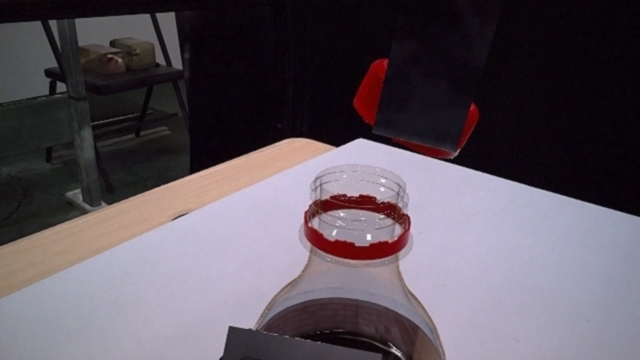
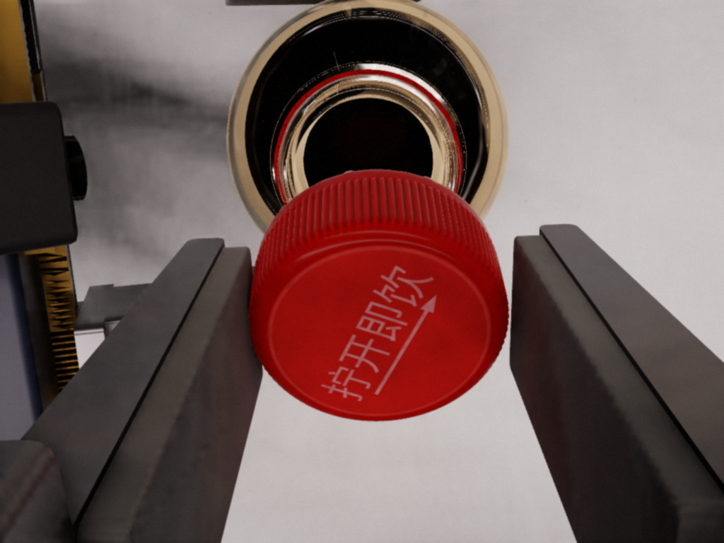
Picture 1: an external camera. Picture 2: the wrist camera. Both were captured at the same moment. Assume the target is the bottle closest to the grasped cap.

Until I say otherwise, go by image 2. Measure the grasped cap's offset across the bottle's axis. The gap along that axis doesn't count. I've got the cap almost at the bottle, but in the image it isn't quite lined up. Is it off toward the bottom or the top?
bottom

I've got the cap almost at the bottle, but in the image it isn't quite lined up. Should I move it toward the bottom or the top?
top

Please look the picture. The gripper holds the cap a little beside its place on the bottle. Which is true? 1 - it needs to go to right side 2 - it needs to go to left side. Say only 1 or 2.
2

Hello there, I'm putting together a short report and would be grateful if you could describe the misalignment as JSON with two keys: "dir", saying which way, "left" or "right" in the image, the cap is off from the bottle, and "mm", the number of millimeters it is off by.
{"dir": "right", "mm": 1}

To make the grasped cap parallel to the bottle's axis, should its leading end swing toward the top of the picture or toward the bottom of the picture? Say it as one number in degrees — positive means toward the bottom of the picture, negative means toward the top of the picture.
21.2

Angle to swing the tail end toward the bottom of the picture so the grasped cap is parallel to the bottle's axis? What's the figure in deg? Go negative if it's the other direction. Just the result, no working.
-21.2
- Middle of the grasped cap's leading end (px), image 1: x=405, y=127
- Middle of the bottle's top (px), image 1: x=360, y=181
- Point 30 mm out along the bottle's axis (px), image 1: x=369, y=72
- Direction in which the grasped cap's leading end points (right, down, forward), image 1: [-0.40, 0.80, 0.44]
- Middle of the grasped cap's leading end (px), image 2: x=376, y=273
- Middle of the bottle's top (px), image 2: x=368, y=175
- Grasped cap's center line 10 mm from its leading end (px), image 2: x=378, y=323
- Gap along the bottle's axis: 17 mm
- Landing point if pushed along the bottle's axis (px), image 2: x=374, y=245
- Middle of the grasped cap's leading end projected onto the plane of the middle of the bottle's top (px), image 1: x=398, y=185

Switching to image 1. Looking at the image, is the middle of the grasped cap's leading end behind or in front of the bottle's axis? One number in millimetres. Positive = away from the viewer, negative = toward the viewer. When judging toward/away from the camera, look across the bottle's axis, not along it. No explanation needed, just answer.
0

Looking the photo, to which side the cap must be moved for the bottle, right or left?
Left

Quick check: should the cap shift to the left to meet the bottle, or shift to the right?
It should shift to the left.
